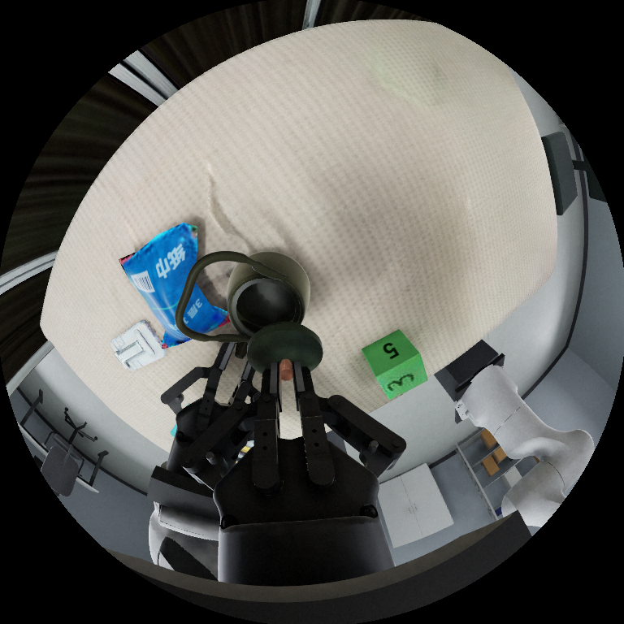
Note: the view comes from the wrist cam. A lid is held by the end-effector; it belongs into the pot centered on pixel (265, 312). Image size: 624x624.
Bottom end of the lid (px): (284, 344)
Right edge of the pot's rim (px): (300, 314)
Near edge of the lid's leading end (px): (287, 321)
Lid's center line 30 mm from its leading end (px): (286, 371)
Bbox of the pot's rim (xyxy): [230, 278, 300, 341]
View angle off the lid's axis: 47.7°
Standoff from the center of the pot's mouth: 27.4 mm
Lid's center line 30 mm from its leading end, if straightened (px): (285, 366)
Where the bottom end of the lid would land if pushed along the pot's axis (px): (284, 329)
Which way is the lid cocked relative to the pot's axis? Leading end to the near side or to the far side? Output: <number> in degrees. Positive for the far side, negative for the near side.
-12.8
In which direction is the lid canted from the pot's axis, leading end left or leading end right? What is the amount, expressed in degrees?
Left, 2.1°
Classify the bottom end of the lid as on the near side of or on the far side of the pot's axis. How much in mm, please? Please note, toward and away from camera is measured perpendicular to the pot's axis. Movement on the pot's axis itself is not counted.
Far side, 17.4 mm
